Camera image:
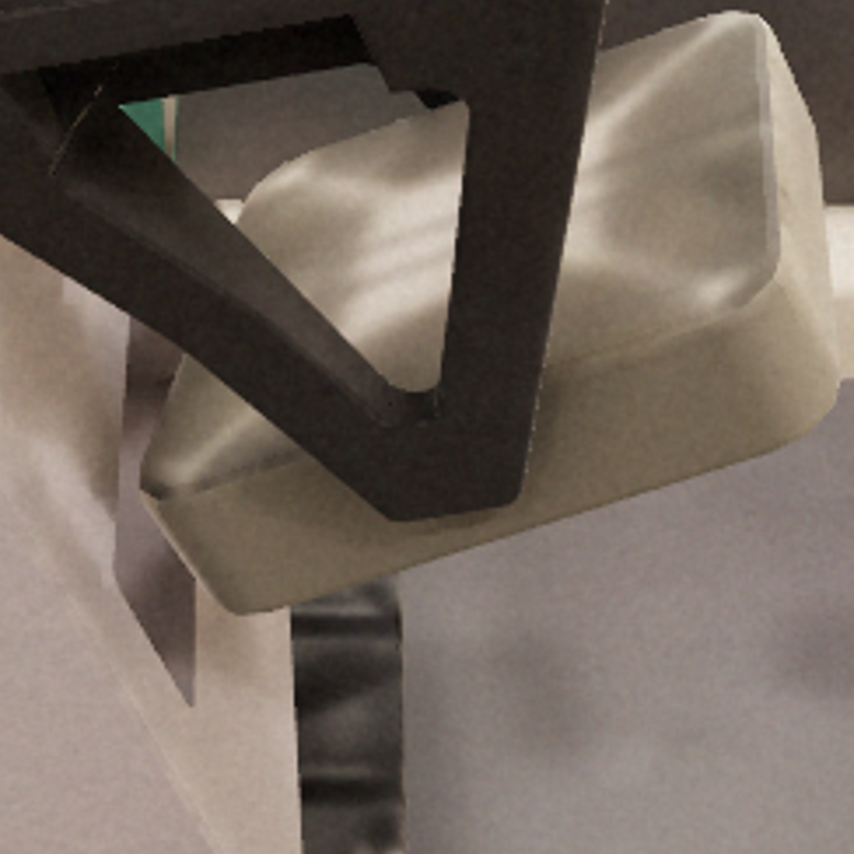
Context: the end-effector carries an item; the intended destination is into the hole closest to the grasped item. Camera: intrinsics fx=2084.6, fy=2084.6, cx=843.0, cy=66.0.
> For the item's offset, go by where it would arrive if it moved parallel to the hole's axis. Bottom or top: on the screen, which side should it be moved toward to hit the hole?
bottom
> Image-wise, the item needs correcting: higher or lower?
Lower
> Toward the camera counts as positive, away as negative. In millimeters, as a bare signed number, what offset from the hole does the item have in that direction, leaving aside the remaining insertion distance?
3
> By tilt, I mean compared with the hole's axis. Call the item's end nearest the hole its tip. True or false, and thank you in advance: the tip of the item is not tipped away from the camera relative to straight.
False
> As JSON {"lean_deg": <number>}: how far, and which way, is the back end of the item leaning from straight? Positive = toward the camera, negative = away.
{"lean_deg": 15}
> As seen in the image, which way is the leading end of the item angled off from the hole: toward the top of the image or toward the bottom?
top
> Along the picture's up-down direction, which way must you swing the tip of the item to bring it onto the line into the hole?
Downward
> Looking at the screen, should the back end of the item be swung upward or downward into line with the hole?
upward
